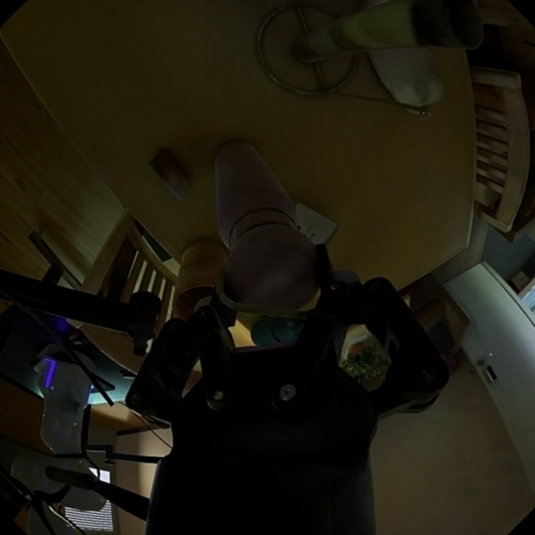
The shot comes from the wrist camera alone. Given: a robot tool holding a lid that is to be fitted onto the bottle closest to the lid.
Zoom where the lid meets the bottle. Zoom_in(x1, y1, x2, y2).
zoom_in(170, 160, 350, 340)
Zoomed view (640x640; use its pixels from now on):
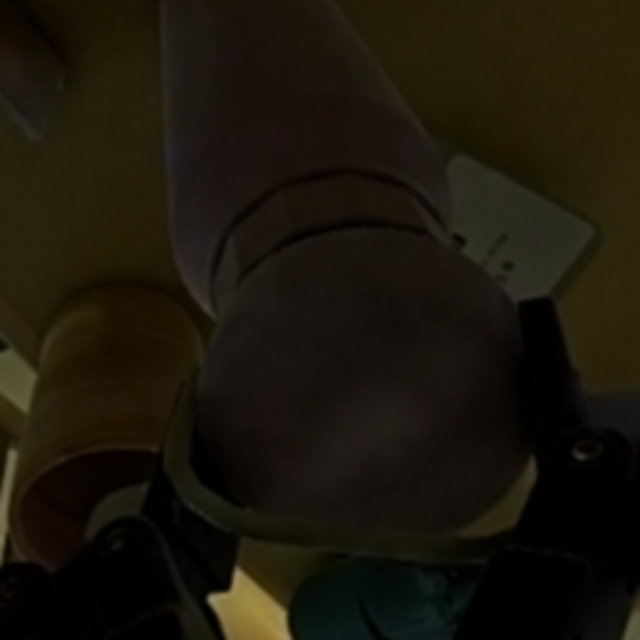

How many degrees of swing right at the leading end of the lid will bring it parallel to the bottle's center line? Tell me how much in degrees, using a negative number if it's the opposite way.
-13

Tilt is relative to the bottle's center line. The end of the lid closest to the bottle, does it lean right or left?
It leans right.

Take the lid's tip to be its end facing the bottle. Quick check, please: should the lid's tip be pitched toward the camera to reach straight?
Yes

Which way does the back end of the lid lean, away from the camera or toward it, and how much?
Toward the camera, 9 degrees.

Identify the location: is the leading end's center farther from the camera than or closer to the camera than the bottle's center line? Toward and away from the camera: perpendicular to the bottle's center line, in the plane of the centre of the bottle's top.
closer

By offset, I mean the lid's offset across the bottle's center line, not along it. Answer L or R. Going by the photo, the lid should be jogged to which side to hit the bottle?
L

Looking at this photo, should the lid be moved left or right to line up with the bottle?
It should be moved left.

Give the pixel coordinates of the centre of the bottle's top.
(348, 327)

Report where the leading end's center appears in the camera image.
(371, 372)

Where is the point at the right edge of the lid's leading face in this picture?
(529, 339)

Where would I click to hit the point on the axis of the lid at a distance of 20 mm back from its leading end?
(366, 440)

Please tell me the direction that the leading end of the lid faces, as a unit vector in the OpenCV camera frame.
[0.06, -0.57, 0.82]

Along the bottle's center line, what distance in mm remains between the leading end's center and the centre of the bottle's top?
20 mm

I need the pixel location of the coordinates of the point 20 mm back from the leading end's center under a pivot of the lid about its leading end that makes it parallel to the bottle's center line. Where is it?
(397, 447)

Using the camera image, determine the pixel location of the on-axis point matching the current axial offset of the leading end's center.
(370, 391)

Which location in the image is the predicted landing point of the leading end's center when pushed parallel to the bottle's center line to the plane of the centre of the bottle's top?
(349, 309)
